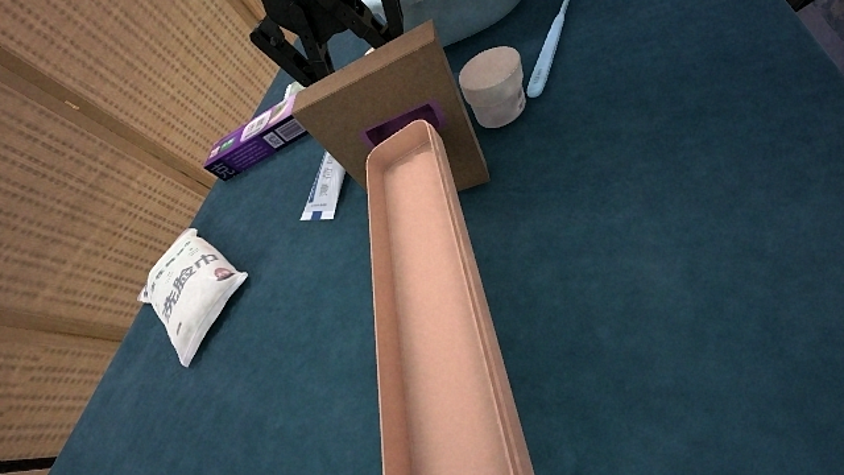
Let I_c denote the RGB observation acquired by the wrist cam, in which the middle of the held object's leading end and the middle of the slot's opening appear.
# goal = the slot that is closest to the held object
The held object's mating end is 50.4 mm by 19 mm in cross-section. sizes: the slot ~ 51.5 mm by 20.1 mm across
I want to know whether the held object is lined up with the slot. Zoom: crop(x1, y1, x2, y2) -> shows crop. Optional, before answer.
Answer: crop(250, 50, 650, 450)
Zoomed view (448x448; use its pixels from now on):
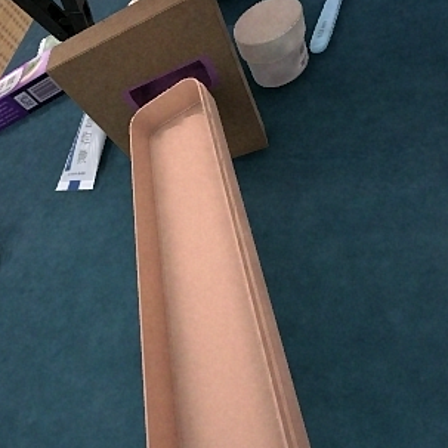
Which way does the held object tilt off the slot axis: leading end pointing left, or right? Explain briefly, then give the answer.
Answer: Leading end at (169, 103)
50 mm back along its center line: (180, 167)
If it were straight, that would be at (171, 169)
The difference has a component of 9.0 px right
At about 1.96 px/mm, that's 9.0 / 1.96 = 4.6 mm
Its tail end leans asin(4.6 / 50) = 5° that way, so its leading end points left
Final answer: left
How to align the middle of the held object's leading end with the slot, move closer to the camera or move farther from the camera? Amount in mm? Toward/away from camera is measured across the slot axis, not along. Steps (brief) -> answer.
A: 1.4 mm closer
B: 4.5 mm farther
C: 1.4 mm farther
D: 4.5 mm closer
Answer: Leading end at (169, 103), slot at (170, 88)
Gap along the axis ≈ 18.8 mm
Pushed straight in, it lands at (169, 82)
Its miss has a component of 6.1 px closer to the camera
Scale that way ≈ 1.35 px/mm
Offset = 6.1 / 1.35 = 4.5 mm
Final answer: B
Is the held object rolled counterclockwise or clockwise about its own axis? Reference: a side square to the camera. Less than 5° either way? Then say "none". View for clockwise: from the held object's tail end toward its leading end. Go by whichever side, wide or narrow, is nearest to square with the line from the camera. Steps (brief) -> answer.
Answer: Across its leading end, its midline runs from (145, 119) to (196, 86)
Square to the camera, that would run from (138, 108) to (201, 98)
So it's rolled about 29° counterclockwise
Final answer: counterclockwise
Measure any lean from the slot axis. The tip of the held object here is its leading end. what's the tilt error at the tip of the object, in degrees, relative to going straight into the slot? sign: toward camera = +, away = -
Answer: -2°
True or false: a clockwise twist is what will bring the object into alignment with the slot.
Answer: True
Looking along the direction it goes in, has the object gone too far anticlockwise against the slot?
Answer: Yes
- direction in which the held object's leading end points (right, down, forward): [-0.14, -0.83, 0.54]
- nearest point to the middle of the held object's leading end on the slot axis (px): (170, 109)
